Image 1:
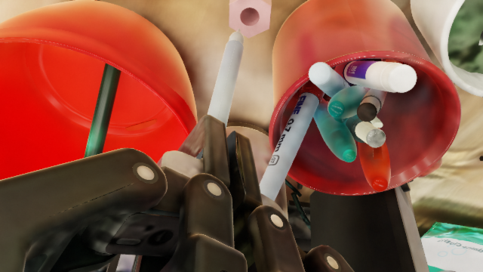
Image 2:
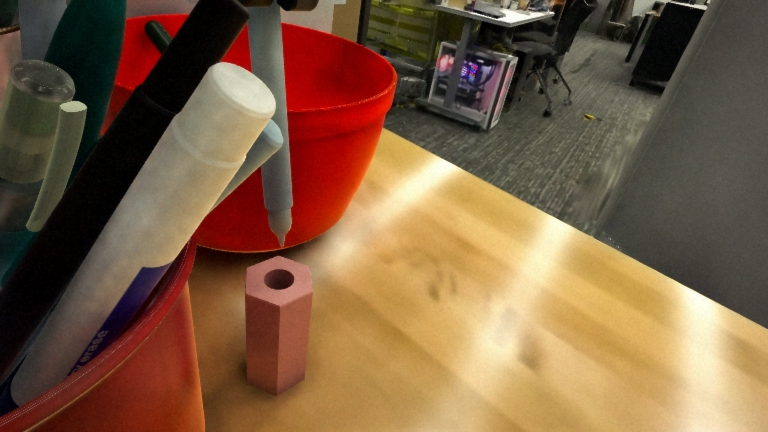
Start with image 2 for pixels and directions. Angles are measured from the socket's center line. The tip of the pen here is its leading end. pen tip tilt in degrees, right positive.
6

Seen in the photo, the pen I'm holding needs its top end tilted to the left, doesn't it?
No

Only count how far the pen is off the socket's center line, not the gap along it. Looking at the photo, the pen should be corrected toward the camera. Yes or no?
Yes

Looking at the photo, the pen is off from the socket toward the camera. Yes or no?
No

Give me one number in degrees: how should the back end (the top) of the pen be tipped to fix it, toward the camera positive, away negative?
+10°

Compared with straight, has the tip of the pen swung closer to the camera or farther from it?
closer

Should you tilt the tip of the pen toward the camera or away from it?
away
